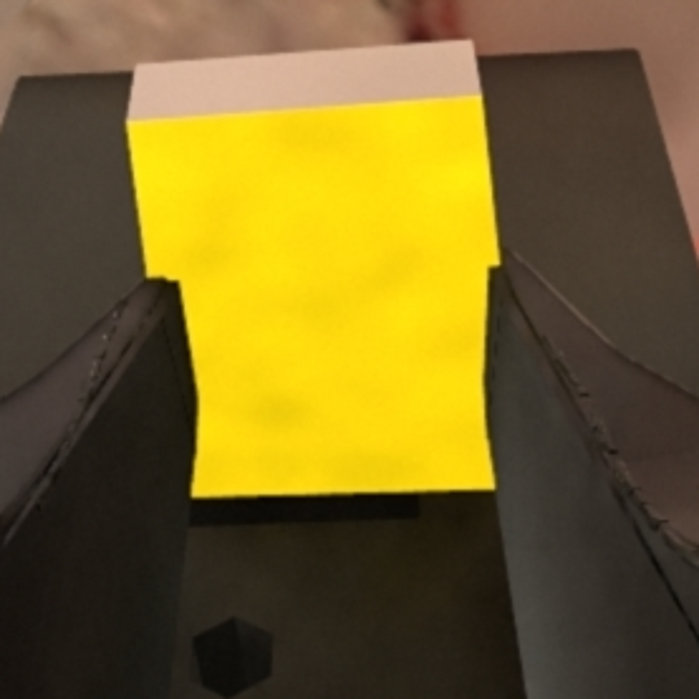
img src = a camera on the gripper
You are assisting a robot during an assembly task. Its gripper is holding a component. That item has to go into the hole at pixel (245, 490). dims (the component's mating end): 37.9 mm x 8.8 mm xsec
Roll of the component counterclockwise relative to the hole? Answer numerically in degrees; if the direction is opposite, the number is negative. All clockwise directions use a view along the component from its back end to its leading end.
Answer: 2

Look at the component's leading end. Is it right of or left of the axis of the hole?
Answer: Right

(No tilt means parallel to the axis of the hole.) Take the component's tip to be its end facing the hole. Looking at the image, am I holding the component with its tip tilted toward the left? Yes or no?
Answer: Yes

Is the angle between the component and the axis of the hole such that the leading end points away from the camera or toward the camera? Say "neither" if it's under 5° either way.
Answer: neither

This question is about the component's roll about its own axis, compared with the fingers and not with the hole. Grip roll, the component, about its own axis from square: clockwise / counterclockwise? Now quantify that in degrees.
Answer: 1° counterclockwise

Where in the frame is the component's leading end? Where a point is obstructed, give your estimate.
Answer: (349, 460)

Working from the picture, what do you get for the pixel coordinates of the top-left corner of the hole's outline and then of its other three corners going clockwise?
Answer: (79, 464), (417, 451), (420, 518), (65, 531)

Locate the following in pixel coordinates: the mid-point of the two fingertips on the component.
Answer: (330, 243)

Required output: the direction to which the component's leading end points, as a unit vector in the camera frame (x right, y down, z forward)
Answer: [-0.01, 0.80, 0.59]

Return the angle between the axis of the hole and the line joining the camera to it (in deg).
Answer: 41

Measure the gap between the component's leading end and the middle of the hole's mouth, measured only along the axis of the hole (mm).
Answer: 2.3

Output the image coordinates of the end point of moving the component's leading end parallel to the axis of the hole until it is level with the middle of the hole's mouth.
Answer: (350, 474)

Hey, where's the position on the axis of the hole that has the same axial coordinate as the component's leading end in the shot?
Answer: (243, 476)

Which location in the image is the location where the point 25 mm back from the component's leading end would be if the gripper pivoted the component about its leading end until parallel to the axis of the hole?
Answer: (334, 292)
